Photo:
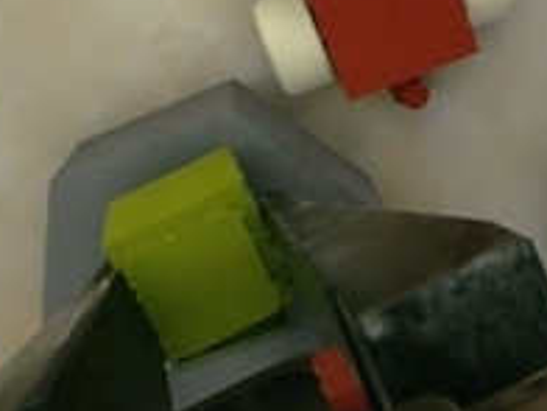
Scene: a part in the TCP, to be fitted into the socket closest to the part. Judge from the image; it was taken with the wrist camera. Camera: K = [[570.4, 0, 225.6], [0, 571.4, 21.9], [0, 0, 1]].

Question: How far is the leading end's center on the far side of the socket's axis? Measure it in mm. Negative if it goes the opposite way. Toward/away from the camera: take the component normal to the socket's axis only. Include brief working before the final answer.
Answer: Leading end at (195, 227), socket at (209, 293)
Gap along the axis ≈ 5.6 mm
Pushed straight in, it lands at (197, 216)
Its miss has a component of 75.1 px nearer to the camera
Scale that way ≈ 3.51 px/mm
Offset = 75.1 / 3.51 = 21.4 mm
Answer: -21.4
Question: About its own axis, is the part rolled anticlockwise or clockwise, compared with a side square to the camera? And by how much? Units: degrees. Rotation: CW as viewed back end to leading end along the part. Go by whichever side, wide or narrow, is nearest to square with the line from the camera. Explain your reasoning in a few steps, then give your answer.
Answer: Across its leading end, its midline runs from (137, 256) to (254, 199)
Square to the camera, that would run from (131, 239) to (258, 216)
So it's rolled about 17° anticlockwise
Answer: 17° anticlockwise
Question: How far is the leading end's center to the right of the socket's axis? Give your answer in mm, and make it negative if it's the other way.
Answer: -5.7
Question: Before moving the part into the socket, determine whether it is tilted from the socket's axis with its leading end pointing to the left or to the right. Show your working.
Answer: Leading end at (195, 227)
20 mm back along its center line: (202, 276)
If it were straight, that would be at (187, 277)
The difference has a component of 15.4 px to the right
At about 4.71 px/mm, that's 15.4 / 4.71 = 3.3 mm
Its back end leans asin(3.3 / 20) = 9° that way, so its leading end points to the left
Answer: left
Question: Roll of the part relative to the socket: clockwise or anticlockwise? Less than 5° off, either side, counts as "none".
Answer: none
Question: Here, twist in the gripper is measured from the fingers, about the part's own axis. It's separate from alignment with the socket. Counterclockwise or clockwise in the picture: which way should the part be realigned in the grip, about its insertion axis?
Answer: clockwise
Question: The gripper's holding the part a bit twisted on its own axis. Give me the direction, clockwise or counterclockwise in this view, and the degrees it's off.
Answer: Counterclockwise, 2°
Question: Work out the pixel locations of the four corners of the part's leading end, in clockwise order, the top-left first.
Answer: (108, 202), (227, 145), (279, 251), (165, 307)
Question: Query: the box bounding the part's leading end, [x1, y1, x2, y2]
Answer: [108, 145, 279, 307]
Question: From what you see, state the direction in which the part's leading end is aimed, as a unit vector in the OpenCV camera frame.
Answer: [-0.13, -0.16, 0.98]
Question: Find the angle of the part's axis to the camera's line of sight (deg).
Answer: 29
